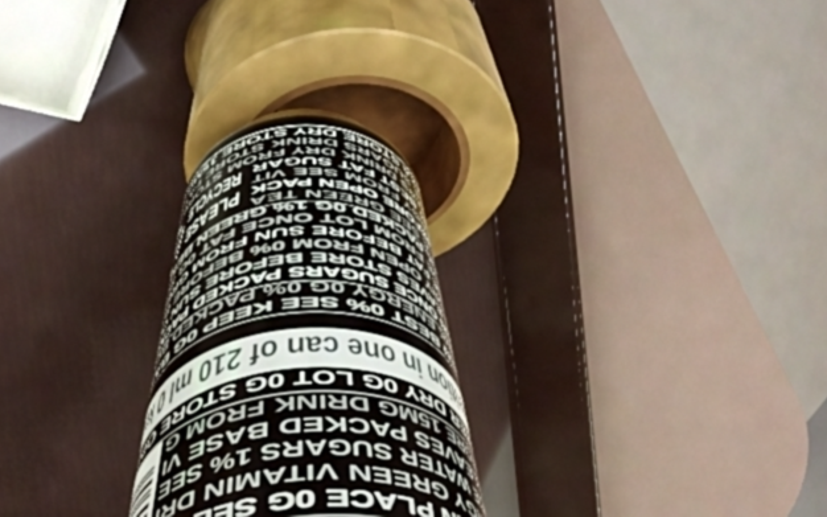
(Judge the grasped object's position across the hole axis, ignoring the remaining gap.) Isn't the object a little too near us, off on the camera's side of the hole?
Yes
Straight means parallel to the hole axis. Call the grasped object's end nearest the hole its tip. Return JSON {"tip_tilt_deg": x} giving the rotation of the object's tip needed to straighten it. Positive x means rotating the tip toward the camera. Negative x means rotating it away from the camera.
{"tip_tilt_deg": 2}
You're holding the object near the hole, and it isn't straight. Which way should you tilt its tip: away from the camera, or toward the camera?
toward
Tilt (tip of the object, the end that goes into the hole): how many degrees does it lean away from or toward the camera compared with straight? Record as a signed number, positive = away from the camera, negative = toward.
2°
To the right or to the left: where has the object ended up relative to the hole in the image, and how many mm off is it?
To the left, 12.3 mm
